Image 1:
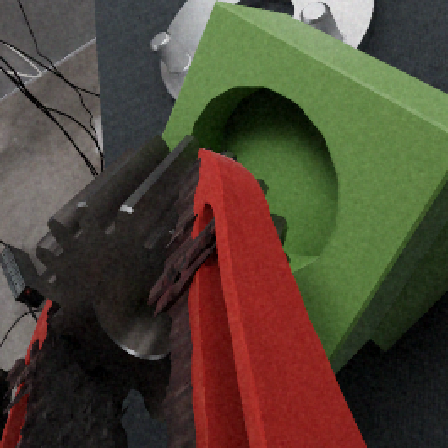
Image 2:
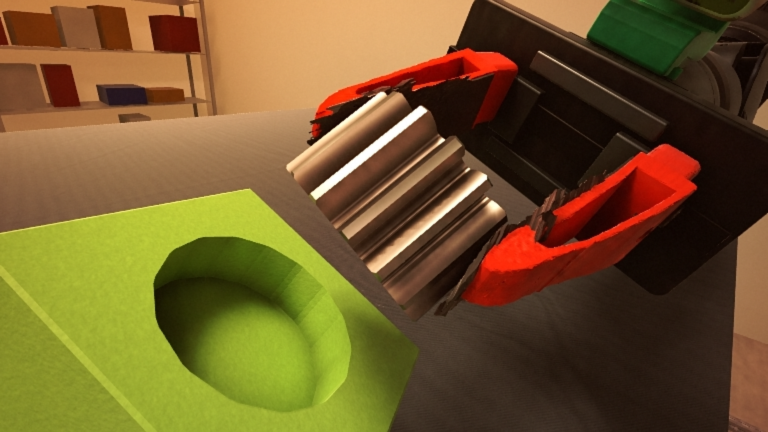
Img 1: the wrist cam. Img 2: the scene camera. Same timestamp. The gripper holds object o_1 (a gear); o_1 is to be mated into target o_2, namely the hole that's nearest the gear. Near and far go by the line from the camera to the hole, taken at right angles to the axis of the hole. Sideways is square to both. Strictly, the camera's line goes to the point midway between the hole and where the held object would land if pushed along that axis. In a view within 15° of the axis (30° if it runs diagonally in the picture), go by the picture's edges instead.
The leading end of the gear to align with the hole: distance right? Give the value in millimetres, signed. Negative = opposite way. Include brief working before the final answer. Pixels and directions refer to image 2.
Leading end at x=349, y=245, hole at x=266, y=310
Gap along the axis ≈ 23.9 mm
Pushed straight in, it lands at x=290, y=315
Its miss has a component of 21.9 px right
Scale that way ≈ 4.34 px/mm
Offset = 21.9 / 4.34 = 5.0 mm
Answer: -5.0
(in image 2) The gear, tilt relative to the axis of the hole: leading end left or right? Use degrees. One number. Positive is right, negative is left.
-11
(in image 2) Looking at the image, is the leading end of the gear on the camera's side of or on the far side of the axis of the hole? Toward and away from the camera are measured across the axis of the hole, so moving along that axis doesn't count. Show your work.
Image 2: leading end at x=349, y=245, hole at x=266, y=310
Image 1: leading end at x=192, y=222, hole at x=251, y=175
Let g be the gap along the axis, d the offset away from image 2's camera, and s the offset to the right in image 2
s ≈ 5.0 mm
In image 2 it looks 20.6 mm out along the axis: 0.77 g + 0.64 d - 0.02 s = 20.6
In image 1 it looks 15.2 mm out along the axis: 0.62 g - 0.59 d + 0.52 s = 15.2
Solving: g = 23.8 mm, d = 3.7 mm
Answer: far side
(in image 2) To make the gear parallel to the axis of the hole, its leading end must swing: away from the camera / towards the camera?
away
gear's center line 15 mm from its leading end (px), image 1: x=160, y=272
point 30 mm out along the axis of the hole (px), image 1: x=166, y=198
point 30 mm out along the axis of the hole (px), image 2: x=343, y=214
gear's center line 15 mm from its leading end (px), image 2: x=402, y=201
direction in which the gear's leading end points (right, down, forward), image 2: [-0.77, 0.63, -0.11]
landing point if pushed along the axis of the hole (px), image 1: x=256, y=200
